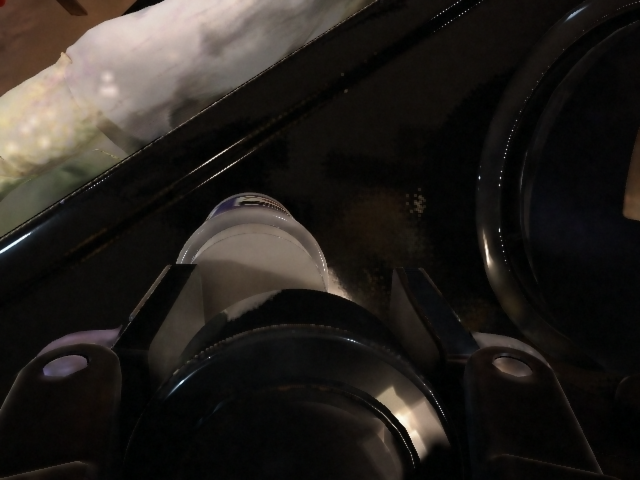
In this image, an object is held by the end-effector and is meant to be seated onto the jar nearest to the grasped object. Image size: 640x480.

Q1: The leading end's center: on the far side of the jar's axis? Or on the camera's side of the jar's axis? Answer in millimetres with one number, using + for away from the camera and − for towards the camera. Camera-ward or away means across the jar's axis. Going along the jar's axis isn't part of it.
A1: 8
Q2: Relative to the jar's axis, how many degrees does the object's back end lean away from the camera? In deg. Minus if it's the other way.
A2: -5
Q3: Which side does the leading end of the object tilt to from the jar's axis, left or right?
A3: right
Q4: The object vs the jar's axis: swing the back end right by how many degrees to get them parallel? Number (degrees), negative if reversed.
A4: 5
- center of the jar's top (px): [254, 306]
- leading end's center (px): [294, 411]
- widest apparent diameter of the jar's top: 152 px
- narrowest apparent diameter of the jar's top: 141 px
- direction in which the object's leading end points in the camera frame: [-0.08, -0.10, 0.99]
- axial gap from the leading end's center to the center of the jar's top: 37 mm
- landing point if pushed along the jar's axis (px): [279, 331]
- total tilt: 7 deg
